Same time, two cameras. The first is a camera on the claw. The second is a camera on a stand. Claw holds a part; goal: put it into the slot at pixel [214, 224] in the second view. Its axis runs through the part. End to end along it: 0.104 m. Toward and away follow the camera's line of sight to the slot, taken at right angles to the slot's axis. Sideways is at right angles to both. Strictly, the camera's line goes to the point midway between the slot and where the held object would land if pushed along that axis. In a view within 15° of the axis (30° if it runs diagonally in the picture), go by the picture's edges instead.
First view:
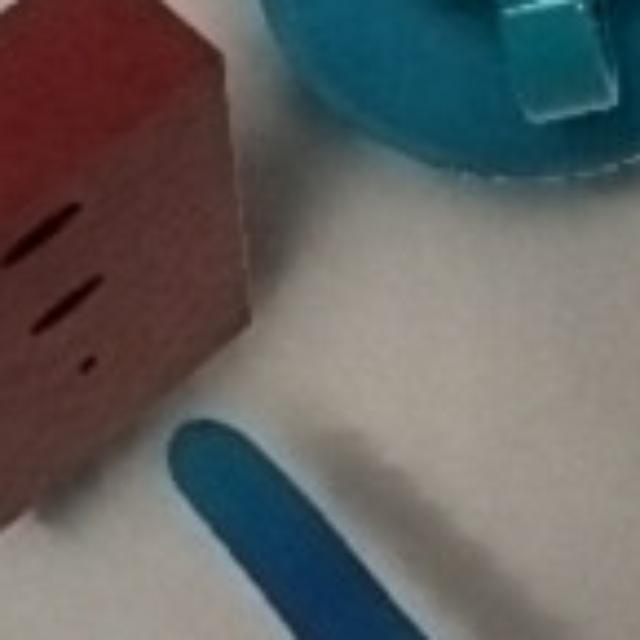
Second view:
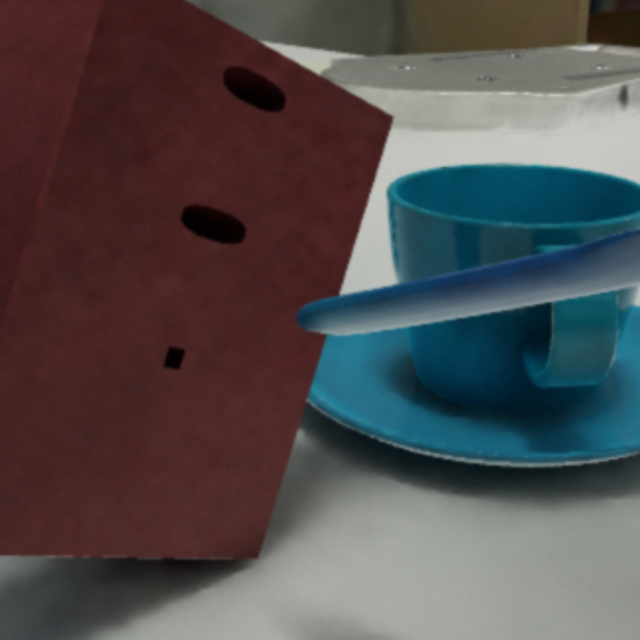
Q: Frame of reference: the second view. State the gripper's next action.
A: Swing the part's back end 20° down in the image and 6° away from the camera, pivoting on its leading end. Move the part 9.4 mm up in the image and 1.8 mm towards the camera. Then slide it straight in.
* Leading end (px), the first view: x=183, y=428
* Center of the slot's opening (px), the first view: x=67, y=305
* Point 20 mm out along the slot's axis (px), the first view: x=161, y=406
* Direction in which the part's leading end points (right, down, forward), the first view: [-0.45, -0.47, 0.76]
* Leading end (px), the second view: x=306, y=323
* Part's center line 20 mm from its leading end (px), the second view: x=420, y=302
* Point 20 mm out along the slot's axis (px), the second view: x=312, y=251
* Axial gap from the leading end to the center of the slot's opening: 21.1 mm
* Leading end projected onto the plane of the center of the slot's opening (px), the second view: x=205, y=289
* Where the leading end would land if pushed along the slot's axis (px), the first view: x=87, y=325
